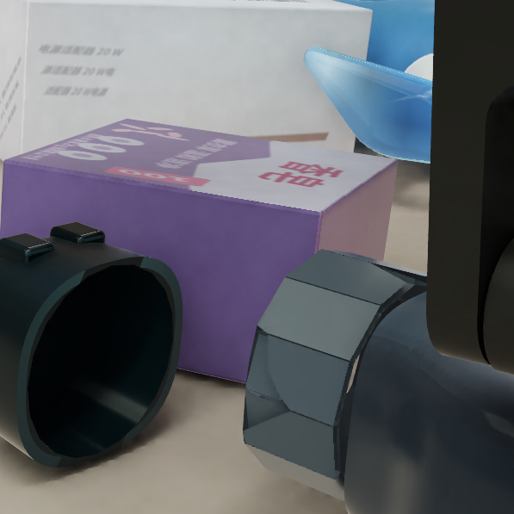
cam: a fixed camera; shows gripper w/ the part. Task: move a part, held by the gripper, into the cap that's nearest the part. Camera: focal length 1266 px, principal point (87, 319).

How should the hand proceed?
Tilt the part's tail end 3 deg toward the bottom of the picture, pivoting on its leading end. Move the part 13.2 mm toward the bottom of the picture and 1.4 mm to the near side. Then push it straight in.
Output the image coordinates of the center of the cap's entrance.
(104, 362)
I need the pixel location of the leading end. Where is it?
(307, 359)
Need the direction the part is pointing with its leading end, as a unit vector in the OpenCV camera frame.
[-0.73, -0.26, 0.63]
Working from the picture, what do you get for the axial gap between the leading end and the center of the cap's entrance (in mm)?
35.5 mm
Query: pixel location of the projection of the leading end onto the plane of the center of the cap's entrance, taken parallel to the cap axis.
(139, 293)
